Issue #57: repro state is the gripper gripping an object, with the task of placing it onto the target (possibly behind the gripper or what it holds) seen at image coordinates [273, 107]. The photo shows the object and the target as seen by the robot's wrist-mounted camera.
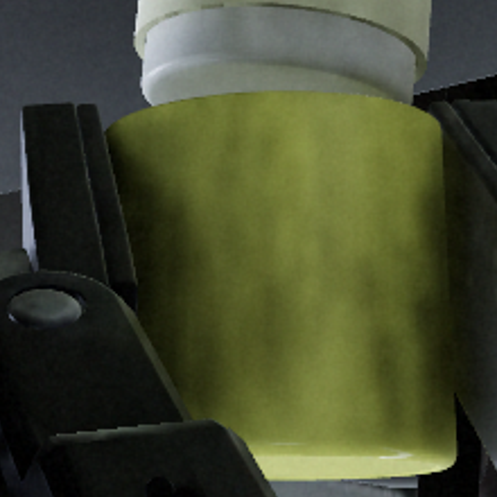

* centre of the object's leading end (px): (269,135)
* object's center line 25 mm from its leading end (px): (278,413)
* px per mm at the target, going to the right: 11.0
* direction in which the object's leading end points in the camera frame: [0.01, -0.96, 0.27]
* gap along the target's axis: 0.0035 m
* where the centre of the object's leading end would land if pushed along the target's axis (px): (273,98)
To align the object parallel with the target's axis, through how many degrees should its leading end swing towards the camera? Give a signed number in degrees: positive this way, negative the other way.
-3
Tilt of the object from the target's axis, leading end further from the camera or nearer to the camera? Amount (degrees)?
nearer, 3°
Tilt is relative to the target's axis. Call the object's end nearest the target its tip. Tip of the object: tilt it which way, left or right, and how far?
7° to the right
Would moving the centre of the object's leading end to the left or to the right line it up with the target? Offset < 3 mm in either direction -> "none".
none
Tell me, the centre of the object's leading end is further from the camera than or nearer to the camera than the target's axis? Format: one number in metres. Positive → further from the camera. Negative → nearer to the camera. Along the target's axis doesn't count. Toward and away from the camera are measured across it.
-0.0024
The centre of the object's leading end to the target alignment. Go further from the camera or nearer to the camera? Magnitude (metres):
further, 0.0024 m
